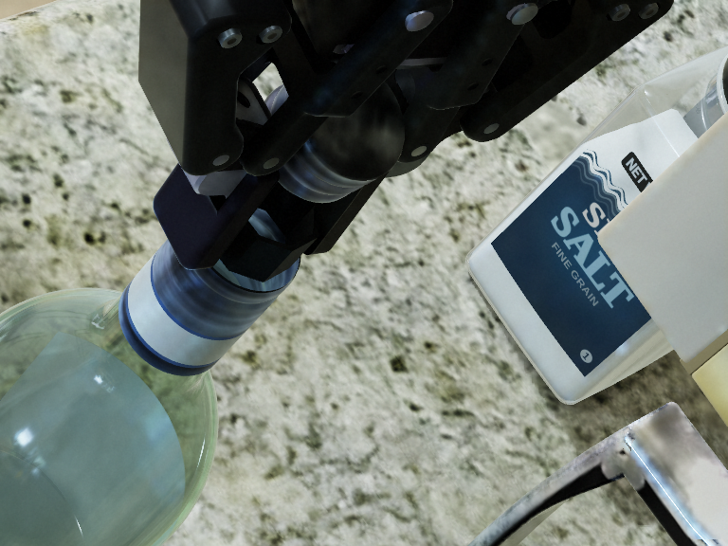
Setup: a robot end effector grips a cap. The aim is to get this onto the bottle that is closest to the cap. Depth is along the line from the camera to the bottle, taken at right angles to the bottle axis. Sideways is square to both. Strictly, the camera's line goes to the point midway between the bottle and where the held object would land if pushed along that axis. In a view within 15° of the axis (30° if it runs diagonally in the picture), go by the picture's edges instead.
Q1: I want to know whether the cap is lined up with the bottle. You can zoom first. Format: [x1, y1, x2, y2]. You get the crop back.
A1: [130, 10, 420, 300]
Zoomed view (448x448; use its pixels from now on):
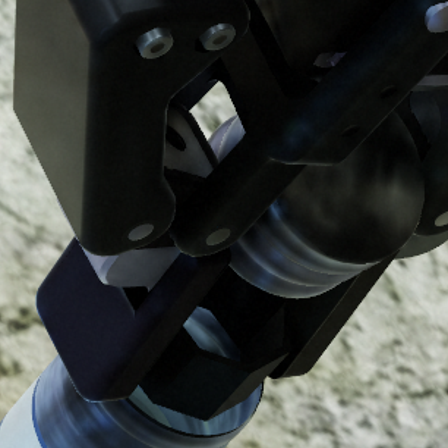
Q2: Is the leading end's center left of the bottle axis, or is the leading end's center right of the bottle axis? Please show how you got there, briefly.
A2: Leading end at (276, 205), bottle at (227, 303)
Gap along the axis ≈ 24.5 mm
Pushed straight on, it lands at (202, 290)
Its miss has a component of 27.7 px left
Scale that way ≈ 6.53 px/mm
Offset = 27.7 / 6.53 = 4.2 mm
=> Left
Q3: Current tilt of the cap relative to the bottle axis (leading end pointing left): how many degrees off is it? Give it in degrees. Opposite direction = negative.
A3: 12
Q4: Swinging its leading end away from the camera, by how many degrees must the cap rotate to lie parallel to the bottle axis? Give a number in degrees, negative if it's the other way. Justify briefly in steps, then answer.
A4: Leading end at (276, 205)
10 mm back along its center line: (314, 183)
If it were straight, that would be at (308, 169)
The difference has a component of 5.3 px closer to the camera
At about 4.76 px/mm, that's 5.3 / 4.76 = 1.1 mm
Its top leans asin(1.1 / 10) = 6° that way, so its leading end points farther from the camera
=> -6
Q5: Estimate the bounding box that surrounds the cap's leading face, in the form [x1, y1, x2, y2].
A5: [193, 112, 358, 300]
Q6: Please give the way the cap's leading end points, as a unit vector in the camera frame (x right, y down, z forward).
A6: [-0.57, 0.29, 0.77]
